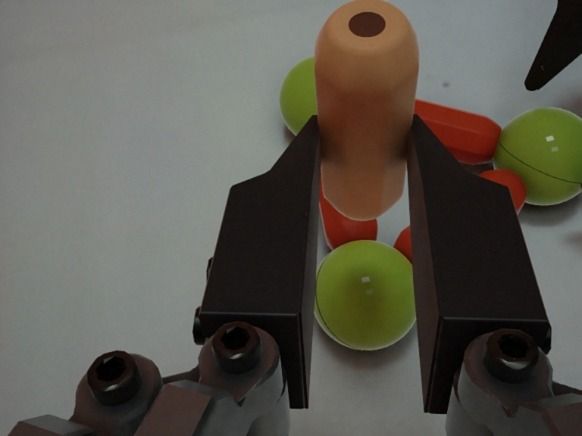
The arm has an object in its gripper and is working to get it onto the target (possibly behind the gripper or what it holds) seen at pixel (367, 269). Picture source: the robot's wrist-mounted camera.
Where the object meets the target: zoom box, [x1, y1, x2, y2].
[270, 160, 480, 370]
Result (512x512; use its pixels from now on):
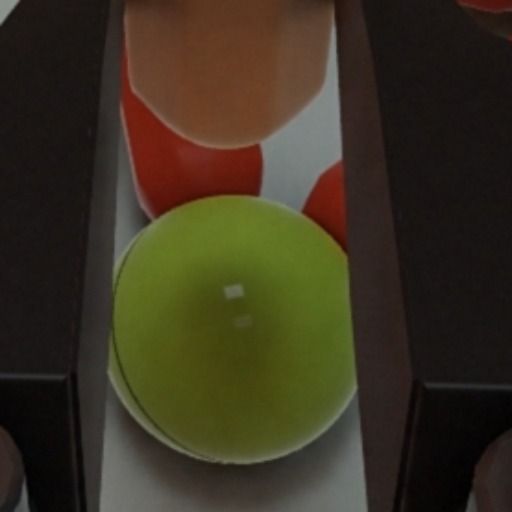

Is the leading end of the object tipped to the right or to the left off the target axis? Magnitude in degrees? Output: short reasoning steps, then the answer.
Leading end at (221, 227)
30 mm back along its center line: (225, 72)
If it were straight, that would be at (230, 72)
The difference has a component of 4.6 px to the left
At about 10.85 px/mm, that's 4.6 / 10.85 = 0.4 mm
Its top leans asin(0.4 / 30) = 1° that way, so its leading end points to the right
Final answer: 1 deg right

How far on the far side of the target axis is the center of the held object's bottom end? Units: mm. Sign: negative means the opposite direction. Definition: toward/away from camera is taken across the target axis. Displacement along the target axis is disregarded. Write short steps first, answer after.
Leading end at (221, 227), target at (238, 267)
Gap along the axis ≈ 16.3 mm
Pushed straight on, it lands at (218, 293)
Its miss has a component of 27.5 px nearer to the camera
Scale that way ≈ 7.48 px/mm
Offset = 27.5 / 7.48 = 3.7 mm
Final answer: -3.7
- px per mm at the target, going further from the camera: 7.4
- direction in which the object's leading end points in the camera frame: [0.08, 0.53, 0.84]
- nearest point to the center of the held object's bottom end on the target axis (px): (243, 200)
